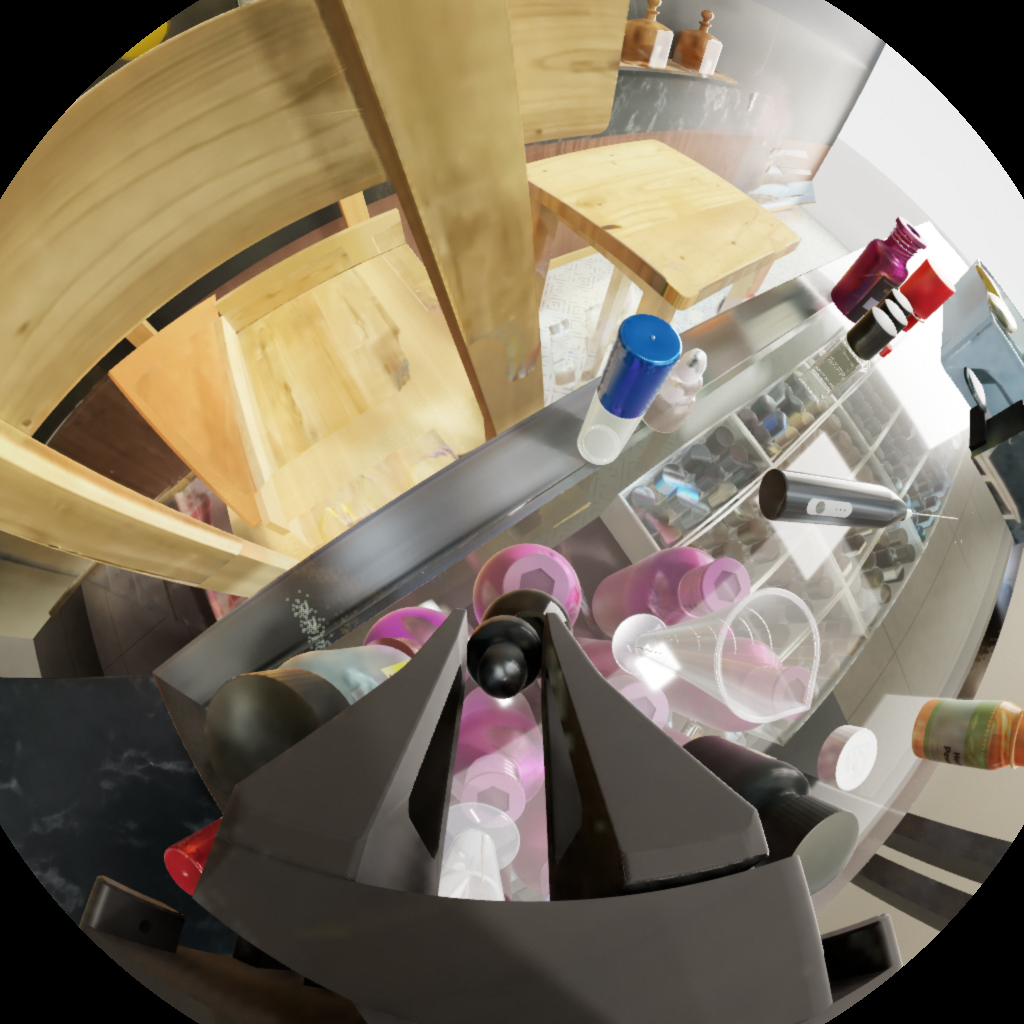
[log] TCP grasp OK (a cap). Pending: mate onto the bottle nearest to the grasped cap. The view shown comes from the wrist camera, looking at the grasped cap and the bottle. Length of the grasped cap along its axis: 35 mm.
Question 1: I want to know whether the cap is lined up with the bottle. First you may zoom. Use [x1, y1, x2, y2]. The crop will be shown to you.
[430, 570, 600, 740]
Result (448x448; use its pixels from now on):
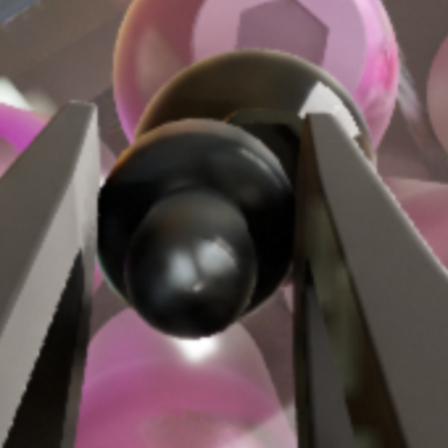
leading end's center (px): (197, 211)
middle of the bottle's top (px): (264, 176)
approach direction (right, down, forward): [-0.02, 0.27, 0.96]
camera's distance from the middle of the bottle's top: 13.1 cm
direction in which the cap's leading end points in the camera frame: [0.01, 0.13, 0.99]
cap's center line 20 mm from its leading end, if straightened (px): (198, 223)
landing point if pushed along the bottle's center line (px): (197, 209)

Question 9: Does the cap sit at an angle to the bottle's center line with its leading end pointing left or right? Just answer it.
right

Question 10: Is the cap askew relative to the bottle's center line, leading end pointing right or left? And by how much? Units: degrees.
right, 1.6 degrees

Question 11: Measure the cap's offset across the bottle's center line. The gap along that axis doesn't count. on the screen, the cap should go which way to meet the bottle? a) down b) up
b

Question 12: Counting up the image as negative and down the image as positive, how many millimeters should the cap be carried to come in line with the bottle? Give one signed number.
-3.9 mm

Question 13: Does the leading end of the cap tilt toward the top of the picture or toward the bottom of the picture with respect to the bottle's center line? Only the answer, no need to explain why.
up

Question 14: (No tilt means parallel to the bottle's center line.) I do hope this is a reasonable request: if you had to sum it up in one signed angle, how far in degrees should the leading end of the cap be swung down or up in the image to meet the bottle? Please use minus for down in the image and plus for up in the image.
-8.0°
